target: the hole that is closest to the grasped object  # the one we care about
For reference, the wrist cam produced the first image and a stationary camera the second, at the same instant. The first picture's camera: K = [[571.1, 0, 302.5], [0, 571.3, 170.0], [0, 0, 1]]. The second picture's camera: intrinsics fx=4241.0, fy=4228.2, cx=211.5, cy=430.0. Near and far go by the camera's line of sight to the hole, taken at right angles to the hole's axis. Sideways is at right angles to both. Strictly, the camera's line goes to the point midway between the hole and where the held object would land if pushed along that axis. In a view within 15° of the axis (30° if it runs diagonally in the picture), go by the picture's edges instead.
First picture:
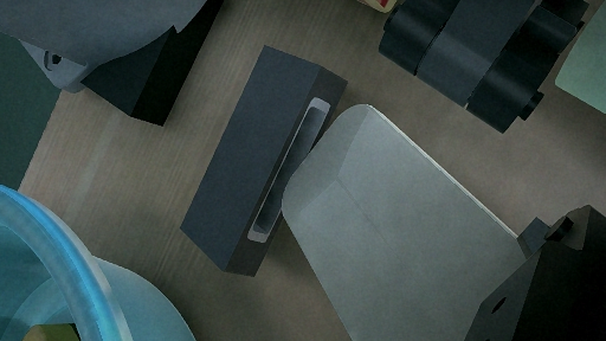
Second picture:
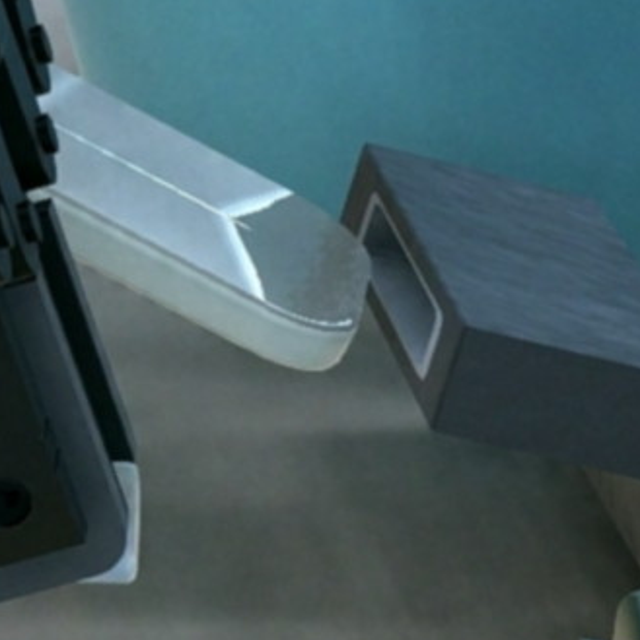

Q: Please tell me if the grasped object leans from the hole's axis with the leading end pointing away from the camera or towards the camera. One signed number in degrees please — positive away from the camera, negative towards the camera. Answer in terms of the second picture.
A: -9
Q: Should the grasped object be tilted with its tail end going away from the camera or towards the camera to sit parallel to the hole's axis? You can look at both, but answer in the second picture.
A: Towards
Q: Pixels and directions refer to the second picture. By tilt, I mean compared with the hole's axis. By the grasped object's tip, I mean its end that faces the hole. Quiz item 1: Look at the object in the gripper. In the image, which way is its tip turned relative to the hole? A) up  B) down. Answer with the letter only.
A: B
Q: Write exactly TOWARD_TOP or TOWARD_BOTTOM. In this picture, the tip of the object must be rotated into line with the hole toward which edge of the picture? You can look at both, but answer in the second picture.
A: TOWARD_TOP
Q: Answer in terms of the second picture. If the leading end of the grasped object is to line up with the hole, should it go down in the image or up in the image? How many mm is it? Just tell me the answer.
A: Up, 5.7 mm
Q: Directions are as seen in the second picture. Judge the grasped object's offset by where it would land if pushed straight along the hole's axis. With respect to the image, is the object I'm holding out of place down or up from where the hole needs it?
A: down
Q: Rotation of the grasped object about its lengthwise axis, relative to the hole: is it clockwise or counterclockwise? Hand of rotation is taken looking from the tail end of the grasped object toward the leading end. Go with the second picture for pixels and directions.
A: Clockwise
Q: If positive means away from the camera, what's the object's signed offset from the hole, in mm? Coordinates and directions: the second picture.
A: -11.1 mm
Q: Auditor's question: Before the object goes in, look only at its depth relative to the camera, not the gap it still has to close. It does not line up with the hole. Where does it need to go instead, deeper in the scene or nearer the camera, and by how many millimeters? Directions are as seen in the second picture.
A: Deeper in the scene, 11.1 mm
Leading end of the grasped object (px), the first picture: x=319, y=150
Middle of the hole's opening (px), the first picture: x=288, y=171
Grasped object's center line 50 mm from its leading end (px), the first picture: x=379, y=227
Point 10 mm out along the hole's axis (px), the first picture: x=304, y=181
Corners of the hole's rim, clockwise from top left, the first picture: x=310, y=105, x=326, y=112, x=268, y=234, x=250, y=230
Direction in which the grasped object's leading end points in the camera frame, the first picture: [-0.33, -0.48, 0.81]
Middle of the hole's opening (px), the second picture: x=397, y=281
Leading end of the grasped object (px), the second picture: x=356, y=312
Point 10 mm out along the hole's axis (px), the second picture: x=331, y=266
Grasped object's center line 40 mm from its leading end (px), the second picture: x=107, y=180
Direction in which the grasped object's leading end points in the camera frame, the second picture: [0.88, 0.47, 0.08]
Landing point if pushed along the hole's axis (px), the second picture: x=407, y=324
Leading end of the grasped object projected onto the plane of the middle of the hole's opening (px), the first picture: x=307, y=143
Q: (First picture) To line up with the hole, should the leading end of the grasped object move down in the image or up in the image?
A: Down
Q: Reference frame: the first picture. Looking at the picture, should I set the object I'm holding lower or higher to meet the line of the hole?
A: lower
